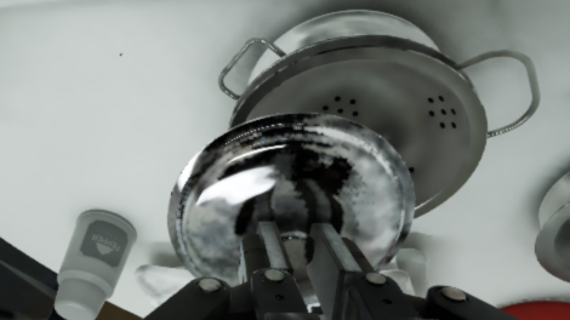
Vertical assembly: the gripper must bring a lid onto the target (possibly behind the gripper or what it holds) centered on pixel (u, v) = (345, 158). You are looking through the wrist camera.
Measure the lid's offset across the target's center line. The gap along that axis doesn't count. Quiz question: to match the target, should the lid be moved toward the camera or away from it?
Toward it

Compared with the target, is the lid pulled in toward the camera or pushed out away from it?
Pushed out

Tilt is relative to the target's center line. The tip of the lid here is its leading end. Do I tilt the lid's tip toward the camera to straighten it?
Yes.

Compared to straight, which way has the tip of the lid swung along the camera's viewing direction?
Away from the camera

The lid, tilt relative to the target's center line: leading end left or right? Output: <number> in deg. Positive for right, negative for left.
-10
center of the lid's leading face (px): [286, 222]
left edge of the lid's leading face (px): [170, 236]
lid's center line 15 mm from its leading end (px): [292, 247]
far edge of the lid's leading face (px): [297, 304]
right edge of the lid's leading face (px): [413, 208]
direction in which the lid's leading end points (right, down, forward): [0.05, -0.55, 0.83]
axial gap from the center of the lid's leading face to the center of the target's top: 26.5 mm
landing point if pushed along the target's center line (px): [288, 177]
